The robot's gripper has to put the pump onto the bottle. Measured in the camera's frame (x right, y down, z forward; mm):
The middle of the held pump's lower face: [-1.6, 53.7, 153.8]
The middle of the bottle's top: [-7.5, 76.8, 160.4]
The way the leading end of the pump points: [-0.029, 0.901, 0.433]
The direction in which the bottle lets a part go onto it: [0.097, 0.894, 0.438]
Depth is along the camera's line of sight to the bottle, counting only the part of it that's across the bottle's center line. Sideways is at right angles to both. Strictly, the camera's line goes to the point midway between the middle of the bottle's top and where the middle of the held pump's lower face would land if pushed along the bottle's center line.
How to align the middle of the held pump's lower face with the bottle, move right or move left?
left
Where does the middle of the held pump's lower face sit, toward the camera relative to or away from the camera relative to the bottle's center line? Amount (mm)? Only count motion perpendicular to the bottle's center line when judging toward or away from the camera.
away, 3.0 mm
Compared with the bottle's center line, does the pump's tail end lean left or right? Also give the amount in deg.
right, 7°
